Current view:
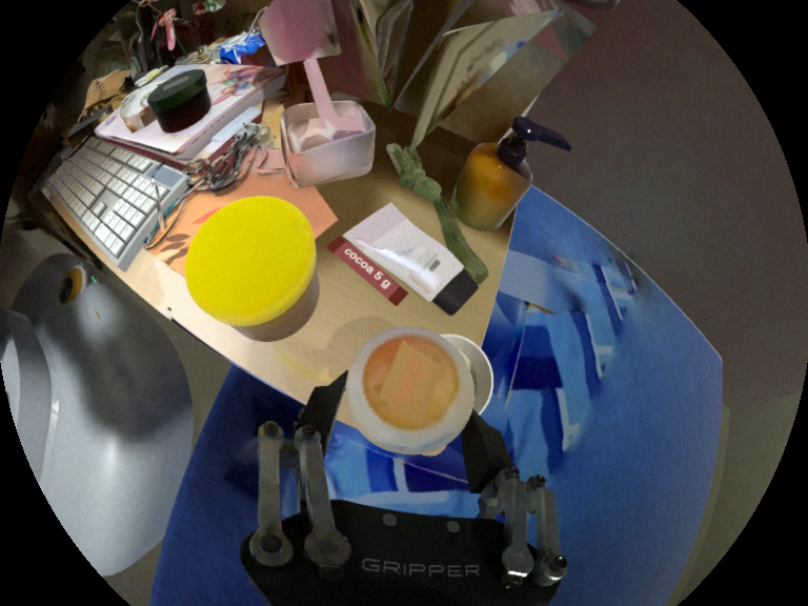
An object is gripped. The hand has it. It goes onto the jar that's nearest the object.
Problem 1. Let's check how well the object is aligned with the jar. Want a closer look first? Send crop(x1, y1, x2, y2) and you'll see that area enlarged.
crop(180, 220, 550, 590)
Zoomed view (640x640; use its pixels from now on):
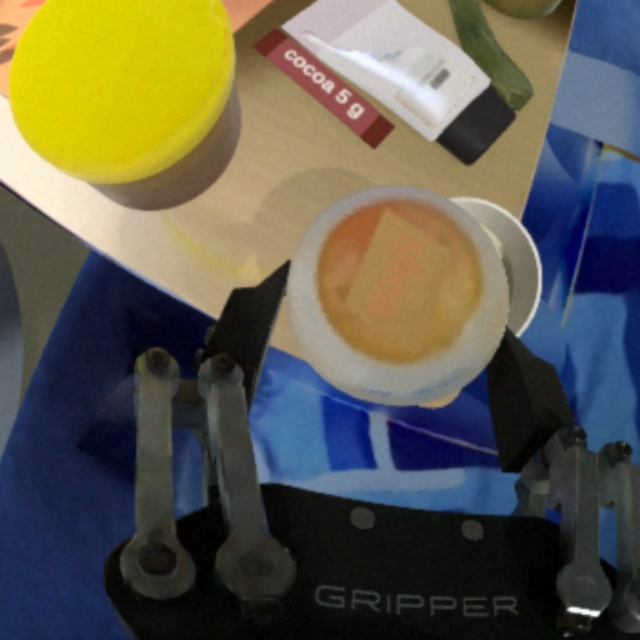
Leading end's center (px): (392, 298)
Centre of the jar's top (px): (469, 276)
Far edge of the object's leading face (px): (485, 276)
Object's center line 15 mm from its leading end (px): (404, 290)
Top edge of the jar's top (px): (448, 198)
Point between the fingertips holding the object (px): (391, 288)
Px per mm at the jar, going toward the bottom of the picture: 2.6
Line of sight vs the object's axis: 17 degrees
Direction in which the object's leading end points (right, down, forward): [-0.22, 0.46, 0.86]
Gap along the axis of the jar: 15 mm
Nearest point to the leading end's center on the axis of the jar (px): (483, 273)
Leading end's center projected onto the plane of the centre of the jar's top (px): (385, 300)
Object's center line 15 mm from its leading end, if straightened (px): (402, 296)
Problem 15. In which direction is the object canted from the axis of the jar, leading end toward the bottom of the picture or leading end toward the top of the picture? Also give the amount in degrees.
Down, 7 degrees
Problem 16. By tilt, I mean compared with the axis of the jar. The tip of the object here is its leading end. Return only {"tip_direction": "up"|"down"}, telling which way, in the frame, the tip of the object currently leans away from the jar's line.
{"tip_direction": "down"}
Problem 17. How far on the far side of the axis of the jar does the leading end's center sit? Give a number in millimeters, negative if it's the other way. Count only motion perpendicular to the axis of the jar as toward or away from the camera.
-33
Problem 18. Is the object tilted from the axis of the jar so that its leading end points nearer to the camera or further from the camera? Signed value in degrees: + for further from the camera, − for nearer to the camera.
-4
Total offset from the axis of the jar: 33 mm
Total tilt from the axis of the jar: 8 degrees
